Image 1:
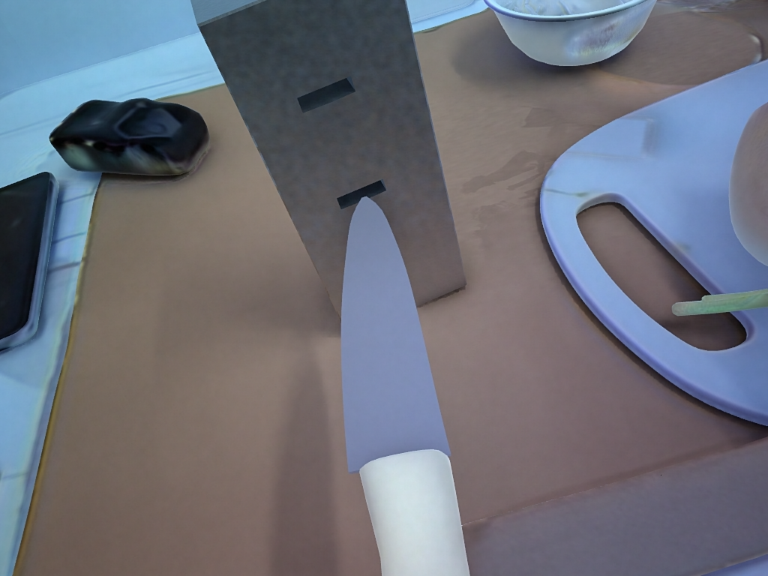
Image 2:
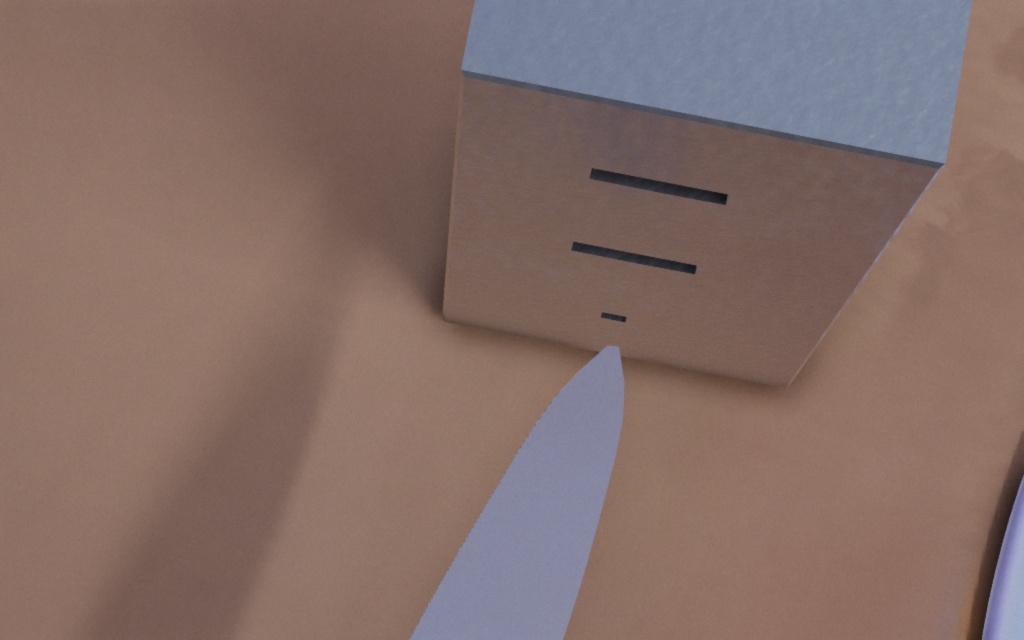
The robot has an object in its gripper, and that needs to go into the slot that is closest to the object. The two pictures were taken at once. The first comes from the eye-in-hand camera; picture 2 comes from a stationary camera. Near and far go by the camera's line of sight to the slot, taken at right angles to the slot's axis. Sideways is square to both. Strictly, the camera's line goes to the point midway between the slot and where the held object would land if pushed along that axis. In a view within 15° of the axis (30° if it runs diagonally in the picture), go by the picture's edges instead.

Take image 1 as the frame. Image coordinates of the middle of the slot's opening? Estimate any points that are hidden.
(361, 194)
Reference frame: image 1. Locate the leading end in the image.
(364, 197)
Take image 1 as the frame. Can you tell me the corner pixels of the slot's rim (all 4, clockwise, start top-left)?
(336, 198), (382, 178), (386, 190), (341, 209)
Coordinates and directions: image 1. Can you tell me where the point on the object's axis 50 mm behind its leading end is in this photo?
(378, 299)
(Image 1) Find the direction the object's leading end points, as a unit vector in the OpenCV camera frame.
[-0.10, -0.68, 0.72]
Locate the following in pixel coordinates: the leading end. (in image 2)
(614, 345)
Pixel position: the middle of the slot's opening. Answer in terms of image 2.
(634, 258)
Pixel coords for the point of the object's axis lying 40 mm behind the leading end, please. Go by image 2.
(506, 602)
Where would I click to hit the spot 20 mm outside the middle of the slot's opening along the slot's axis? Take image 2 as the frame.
(609, 389)
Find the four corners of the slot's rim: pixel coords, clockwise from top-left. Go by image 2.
(573, 241), (698, 265), (694, 274), (571, 250)
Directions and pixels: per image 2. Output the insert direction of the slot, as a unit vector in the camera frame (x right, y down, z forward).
[0.19, -0.96, 0.21]
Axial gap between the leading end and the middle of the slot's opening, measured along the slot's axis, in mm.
15.6 mm
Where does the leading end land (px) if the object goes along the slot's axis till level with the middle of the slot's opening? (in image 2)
(634, 241)
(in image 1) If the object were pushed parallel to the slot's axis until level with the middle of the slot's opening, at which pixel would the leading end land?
(352, 174)
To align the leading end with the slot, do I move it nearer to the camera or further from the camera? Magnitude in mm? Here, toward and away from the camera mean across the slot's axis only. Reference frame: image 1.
Further, 10.0 mm
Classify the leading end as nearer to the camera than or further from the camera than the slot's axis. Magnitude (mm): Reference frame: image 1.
Nearer, 10.0 mm
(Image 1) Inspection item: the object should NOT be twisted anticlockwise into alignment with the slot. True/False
False
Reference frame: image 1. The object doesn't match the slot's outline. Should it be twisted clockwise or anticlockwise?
anticlockwise
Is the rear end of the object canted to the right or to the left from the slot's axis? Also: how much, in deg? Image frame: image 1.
Left, 12°
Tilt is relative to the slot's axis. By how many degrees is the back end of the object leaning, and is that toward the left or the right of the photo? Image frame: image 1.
12°, toward the left.
